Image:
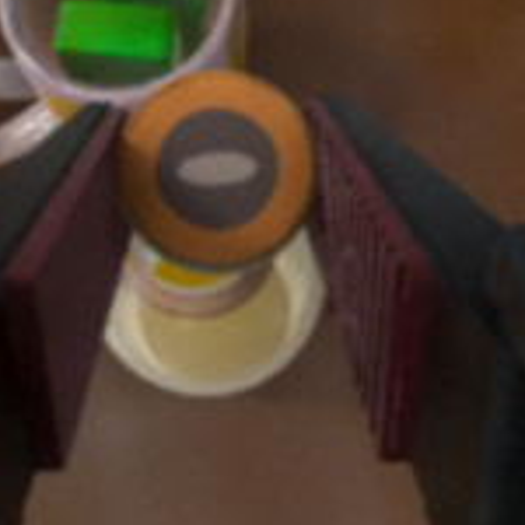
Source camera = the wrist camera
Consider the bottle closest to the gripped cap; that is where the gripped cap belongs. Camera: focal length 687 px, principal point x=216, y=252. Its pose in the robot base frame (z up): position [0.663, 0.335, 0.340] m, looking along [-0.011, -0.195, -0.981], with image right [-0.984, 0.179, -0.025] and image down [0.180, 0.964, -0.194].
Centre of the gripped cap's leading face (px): x=218, y=183
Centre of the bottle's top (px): x=195, y=233
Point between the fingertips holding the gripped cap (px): x=217, y=164
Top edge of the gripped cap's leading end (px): x=217, y=91
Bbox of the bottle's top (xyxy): [116, 157, 275, 312]
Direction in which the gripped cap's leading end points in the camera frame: [0.01, 0.06, 1.00]
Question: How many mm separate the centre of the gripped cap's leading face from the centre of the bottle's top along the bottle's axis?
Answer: Unclear when looking along the axis: roughly 14 to 30 mm. A side view would help.
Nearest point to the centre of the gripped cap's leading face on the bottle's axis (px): x=187, y=201
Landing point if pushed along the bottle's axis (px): x=220, y=218
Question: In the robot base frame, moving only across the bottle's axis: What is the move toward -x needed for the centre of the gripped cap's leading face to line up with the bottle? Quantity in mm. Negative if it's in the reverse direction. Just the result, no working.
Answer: -6
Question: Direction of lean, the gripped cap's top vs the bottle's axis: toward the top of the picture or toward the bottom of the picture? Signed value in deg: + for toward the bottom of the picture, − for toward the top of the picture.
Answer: +7.5
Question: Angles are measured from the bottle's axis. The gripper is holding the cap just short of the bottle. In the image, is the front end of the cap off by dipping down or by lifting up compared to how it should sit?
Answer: up
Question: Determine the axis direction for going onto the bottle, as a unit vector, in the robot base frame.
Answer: [0.00, 0.00, -1.00]
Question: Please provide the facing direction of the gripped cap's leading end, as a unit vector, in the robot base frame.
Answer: [-0.01, -0.13, -0.99]
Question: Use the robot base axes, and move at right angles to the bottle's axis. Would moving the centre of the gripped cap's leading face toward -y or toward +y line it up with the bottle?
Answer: +y
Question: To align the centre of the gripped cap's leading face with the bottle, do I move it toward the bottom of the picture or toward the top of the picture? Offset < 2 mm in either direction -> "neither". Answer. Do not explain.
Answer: Down
